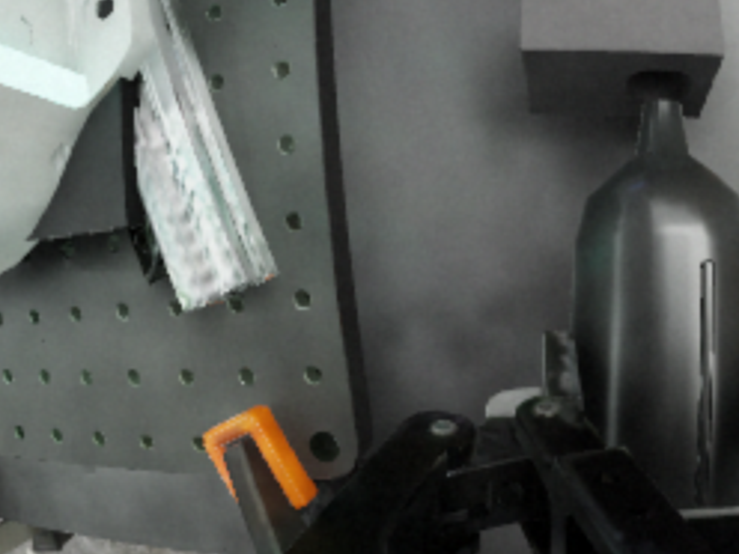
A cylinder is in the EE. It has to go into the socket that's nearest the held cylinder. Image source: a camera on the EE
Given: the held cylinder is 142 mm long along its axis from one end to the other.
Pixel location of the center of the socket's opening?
(659, 86)

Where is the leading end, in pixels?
(661, 105)

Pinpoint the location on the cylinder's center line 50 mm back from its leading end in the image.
(663, 299)

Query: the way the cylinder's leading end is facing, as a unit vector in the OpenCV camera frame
[0.02, -1.00, 0.09]

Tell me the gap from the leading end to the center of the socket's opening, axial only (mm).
6 mm

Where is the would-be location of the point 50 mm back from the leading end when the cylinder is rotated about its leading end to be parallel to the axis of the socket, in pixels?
(667, 296)

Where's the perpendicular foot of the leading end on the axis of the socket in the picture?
(660, 105)

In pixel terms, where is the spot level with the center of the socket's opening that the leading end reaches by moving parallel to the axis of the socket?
(660, 86)

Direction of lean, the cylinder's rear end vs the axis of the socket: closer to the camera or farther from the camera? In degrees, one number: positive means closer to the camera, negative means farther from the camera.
-9

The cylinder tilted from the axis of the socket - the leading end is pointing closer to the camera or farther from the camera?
closer

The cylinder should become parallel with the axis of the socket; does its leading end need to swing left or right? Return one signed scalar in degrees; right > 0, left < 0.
-1
